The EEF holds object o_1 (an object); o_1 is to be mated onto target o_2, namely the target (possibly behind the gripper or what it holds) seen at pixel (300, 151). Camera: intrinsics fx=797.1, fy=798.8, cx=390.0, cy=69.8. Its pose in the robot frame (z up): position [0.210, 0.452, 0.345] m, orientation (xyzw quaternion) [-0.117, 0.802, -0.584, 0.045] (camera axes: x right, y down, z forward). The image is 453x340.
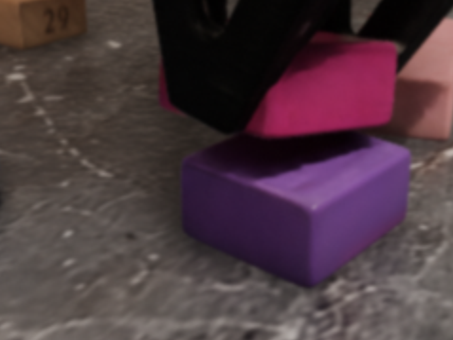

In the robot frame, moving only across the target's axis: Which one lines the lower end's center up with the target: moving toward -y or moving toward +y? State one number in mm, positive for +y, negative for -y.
2.3
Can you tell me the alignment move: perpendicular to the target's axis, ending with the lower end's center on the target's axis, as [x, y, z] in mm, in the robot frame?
[-5.7, 2.3, 0.0]
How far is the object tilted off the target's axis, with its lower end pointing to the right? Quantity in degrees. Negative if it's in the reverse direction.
-3
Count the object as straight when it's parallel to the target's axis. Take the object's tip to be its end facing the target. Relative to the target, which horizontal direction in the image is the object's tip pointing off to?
Left
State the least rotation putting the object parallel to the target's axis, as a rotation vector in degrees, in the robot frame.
[-12, -2, 0]
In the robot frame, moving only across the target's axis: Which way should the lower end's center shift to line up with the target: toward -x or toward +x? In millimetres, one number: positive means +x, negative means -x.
-5.7
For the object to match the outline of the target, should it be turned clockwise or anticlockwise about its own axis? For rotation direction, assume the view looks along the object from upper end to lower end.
Anticlockwise
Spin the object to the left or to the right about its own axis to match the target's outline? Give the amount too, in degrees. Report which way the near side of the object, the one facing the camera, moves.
9° right
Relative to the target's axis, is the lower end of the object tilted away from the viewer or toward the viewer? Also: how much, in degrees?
12° toward
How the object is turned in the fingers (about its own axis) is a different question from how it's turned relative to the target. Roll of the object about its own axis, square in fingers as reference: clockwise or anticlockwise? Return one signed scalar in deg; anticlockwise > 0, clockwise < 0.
-11
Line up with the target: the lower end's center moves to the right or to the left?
Right
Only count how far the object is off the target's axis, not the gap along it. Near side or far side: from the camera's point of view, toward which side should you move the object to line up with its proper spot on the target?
Near side
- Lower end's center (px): (275, 117)
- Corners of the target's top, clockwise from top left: (177, 156), (289, 108), (414, 147), (314, 209)
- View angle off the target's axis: 66°
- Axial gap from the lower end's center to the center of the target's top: 4.8 mm
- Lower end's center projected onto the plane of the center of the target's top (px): (275, 142)
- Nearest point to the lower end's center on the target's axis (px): (300, 126)
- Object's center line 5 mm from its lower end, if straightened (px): (276, 91)
